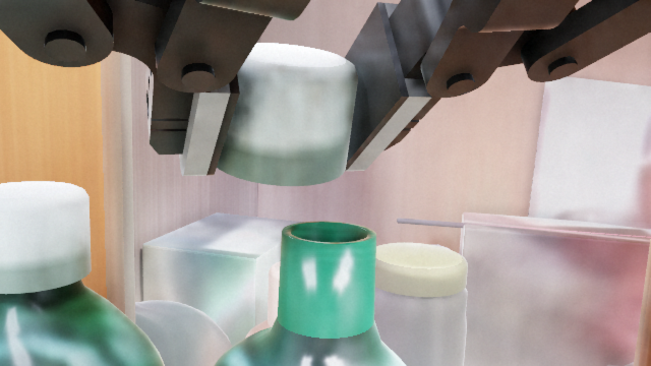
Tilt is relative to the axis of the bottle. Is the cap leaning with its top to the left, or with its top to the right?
Top to the right
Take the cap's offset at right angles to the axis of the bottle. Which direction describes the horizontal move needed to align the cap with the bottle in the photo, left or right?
Right
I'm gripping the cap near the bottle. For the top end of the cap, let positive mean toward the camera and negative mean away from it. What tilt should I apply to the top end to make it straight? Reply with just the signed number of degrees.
-13
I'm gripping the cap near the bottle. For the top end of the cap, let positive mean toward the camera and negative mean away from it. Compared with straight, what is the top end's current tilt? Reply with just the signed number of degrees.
13
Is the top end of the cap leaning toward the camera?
Yes
